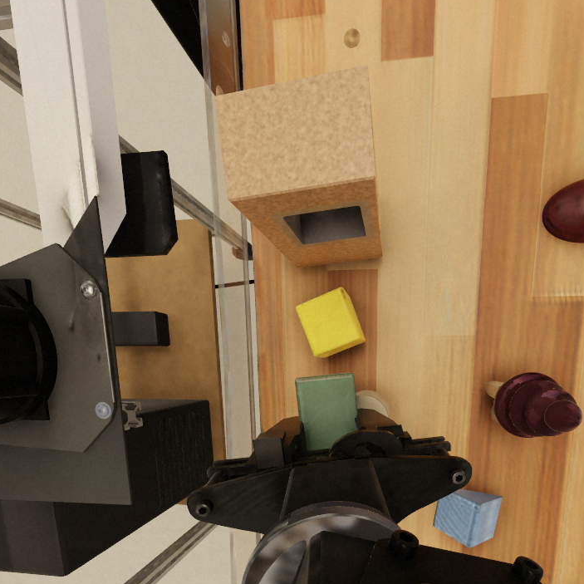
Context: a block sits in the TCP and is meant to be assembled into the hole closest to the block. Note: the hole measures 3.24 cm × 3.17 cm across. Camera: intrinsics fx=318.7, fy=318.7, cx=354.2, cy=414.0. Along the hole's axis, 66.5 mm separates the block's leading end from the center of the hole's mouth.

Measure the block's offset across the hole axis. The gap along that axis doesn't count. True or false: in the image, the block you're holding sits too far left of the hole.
True

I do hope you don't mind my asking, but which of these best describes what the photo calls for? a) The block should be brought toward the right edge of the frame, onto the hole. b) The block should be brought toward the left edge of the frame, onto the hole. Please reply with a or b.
a

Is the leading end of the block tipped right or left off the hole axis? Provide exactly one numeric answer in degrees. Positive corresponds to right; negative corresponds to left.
-0.5

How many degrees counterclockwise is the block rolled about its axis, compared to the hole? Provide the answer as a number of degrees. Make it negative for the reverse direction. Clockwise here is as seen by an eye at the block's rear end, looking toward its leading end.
-9.2

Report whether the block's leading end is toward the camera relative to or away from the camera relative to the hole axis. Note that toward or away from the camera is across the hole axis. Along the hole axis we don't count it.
away

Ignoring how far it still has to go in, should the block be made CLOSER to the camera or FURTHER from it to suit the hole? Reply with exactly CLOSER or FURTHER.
CLOSER

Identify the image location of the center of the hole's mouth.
(328, 227)

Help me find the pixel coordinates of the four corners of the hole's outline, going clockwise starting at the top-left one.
(281, 216), (359, 205), (366, 236), (303, 244)

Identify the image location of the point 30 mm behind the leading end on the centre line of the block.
(331, 429)

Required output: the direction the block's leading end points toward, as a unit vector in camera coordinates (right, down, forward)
[-0.09, -0.99, -0.14]

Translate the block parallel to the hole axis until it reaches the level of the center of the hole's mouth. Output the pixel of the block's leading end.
(312, 242)

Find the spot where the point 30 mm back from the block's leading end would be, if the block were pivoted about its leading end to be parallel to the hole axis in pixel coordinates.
(330, 429)

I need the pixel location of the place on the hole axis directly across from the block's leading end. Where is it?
(341, 374)
